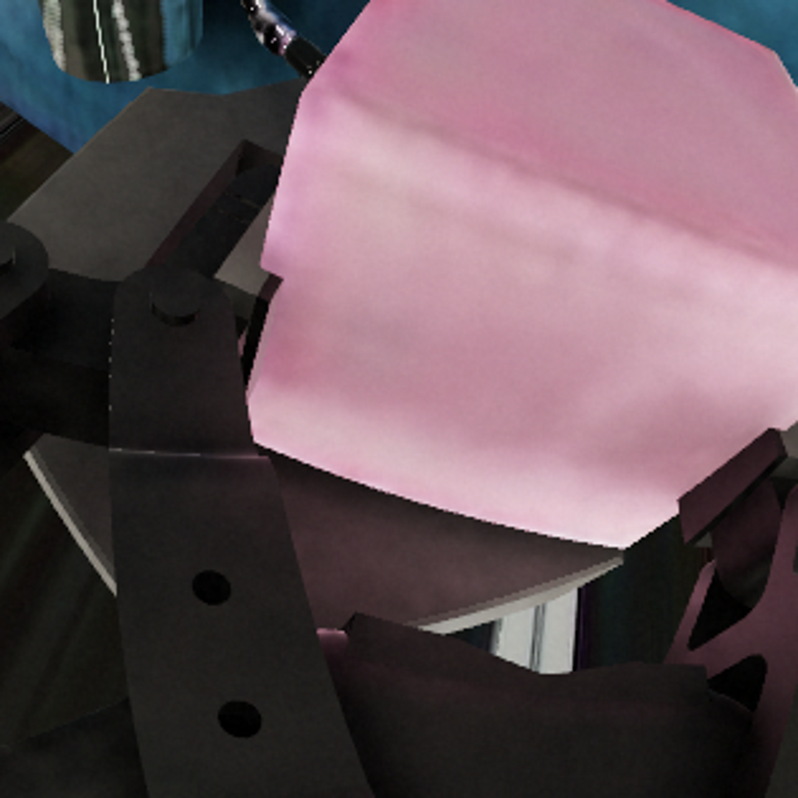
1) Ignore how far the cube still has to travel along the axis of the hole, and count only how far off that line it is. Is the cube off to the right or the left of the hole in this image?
The right
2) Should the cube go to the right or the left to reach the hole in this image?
The left
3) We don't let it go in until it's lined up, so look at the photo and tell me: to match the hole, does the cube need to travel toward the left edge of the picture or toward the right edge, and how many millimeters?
Toward the left edge, 28.3 mm
